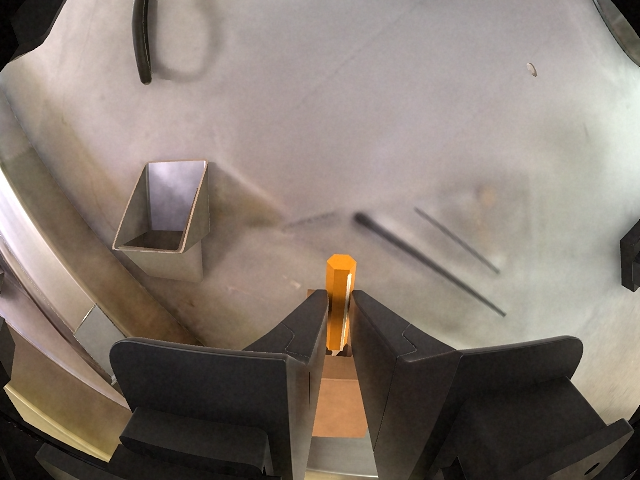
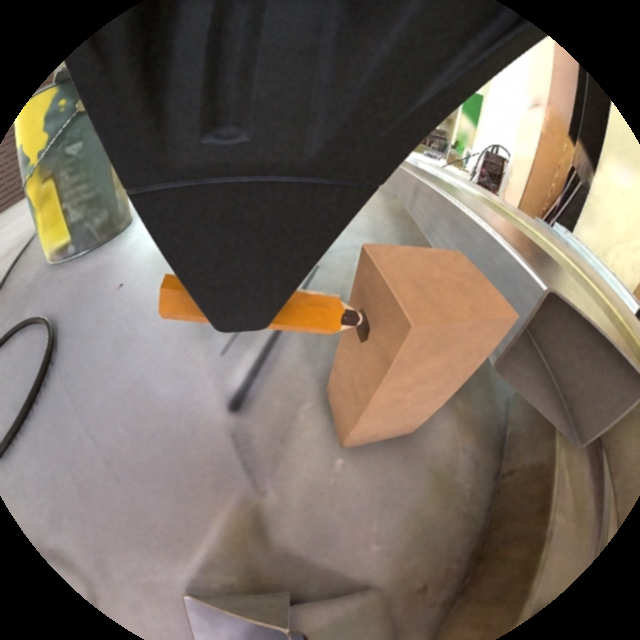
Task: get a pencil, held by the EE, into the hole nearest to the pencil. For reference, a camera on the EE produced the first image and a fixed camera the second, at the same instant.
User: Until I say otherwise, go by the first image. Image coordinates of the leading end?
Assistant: (333, 356)
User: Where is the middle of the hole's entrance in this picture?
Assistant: (342, 350)
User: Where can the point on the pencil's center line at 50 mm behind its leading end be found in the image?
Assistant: (341, 266)
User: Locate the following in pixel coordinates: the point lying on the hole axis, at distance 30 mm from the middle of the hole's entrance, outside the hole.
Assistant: (350, 294)
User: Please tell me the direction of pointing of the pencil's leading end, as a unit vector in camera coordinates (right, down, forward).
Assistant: [-0.02, 0.85, 0.52]
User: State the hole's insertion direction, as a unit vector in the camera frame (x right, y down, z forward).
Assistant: [-0.07, 0.96, 0.27]
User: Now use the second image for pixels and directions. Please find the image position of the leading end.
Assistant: (366, 319)
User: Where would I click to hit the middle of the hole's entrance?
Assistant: (362, 325)
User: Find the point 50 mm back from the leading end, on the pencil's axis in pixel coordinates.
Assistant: (171, 297)
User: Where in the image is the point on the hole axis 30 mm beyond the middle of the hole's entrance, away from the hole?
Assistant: (264, 332)
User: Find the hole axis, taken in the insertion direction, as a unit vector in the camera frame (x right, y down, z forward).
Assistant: [0.98, -0.06, 0.21]
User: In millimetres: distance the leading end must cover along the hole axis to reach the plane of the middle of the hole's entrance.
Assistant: 2 mm
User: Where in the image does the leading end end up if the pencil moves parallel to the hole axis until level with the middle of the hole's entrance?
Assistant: (373, 319)
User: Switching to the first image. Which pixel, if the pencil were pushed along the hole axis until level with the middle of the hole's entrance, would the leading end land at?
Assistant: (333, 359)
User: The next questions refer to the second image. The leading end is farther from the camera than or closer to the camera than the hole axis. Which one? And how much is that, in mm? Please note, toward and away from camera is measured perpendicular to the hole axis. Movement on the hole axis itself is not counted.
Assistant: Closer, 9 mm
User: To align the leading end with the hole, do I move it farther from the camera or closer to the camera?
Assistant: Farther
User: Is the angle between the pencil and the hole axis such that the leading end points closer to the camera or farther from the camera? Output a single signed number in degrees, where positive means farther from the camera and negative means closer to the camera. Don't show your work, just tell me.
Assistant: 13.1
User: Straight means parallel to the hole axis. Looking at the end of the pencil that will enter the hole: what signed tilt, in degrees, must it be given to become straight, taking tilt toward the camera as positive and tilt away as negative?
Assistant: 13.1°
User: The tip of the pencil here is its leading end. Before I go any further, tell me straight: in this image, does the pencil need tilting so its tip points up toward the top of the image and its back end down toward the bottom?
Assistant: Yes
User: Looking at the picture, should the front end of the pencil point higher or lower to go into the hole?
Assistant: higher
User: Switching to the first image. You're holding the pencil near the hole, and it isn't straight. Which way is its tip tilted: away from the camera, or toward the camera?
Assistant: away
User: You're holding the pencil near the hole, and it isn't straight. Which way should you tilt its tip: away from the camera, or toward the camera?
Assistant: toward
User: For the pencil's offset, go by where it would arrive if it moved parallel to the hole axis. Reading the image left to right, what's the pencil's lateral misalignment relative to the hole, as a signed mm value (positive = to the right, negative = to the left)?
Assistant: -4 mm
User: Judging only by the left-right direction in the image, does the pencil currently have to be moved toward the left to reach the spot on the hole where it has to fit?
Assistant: No
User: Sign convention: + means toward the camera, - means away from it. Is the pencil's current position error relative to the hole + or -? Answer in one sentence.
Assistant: The error is +.
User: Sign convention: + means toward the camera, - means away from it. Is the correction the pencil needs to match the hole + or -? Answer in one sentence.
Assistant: The correction is -.
